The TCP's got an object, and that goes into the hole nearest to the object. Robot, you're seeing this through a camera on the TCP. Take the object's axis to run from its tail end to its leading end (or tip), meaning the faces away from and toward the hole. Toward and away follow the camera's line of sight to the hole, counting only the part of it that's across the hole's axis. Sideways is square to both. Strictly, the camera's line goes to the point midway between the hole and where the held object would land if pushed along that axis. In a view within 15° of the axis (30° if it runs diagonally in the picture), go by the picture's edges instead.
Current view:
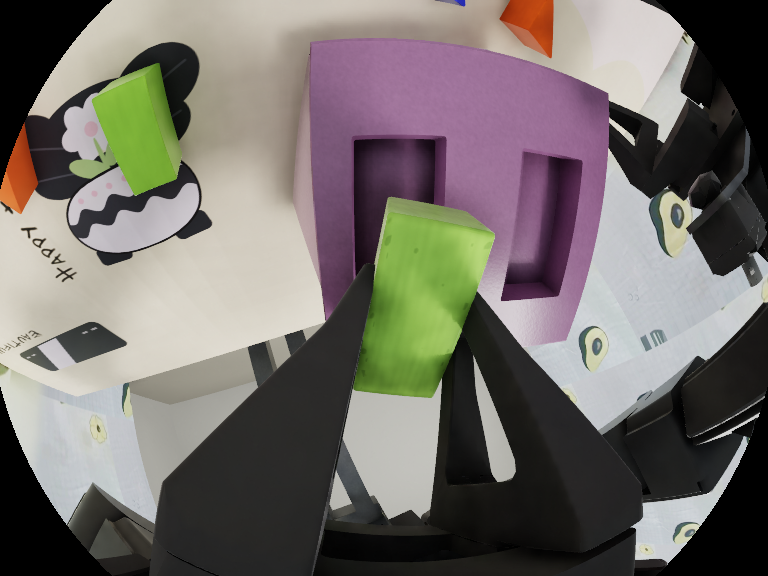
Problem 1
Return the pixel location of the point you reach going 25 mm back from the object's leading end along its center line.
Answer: [414, 322]
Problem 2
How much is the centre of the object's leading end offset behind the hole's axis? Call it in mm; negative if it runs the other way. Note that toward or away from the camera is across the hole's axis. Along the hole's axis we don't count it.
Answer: 20
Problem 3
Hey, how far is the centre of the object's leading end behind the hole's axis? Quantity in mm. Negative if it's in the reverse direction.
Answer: 20
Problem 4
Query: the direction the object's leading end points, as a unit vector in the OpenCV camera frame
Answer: [0.01, -0.46, 0.89]
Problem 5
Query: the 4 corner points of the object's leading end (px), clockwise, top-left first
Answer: [385, 193], [467, 211], [424, 351], [359, 341]
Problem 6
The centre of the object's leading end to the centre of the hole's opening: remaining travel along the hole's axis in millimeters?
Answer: Can't tell exactly when looking along the axis: probably 2 to 13 mm. A side view would settle it.
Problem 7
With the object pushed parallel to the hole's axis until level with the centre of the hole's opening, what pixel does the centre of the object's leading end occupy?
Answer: [405, 275]
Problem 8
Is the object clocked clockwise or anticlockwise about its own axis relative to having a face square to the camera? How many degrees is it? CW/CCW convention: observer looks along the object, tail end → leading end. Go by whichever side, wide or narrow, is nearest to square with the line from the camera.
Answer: Clockwise, 20 degrees
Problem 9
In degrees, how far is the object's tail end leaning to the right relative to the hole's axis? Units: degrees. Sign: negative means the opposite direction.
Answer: -4
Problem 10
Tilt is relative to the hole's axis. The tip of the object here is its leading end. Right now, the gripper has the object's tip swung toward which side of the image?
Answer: Right
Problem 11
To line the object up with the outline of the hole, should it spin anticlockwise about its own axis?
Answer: Yes
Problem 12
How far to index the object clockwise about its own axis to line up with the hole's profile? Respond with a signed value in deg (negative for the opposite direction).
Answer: -10
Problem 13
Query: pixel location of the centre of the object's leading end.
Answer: [408, 283]
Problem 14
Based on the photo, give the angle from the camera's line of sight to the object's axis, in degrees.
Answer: 27 degrees
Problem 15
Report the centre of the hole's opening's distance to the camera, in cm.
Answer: 10.0 cm
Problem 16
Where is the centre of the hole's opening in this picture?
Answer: [397, 226]
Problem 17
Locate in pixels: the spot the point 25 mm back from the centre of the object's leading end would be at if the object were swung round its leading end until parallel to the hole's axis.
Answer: [420, 320]
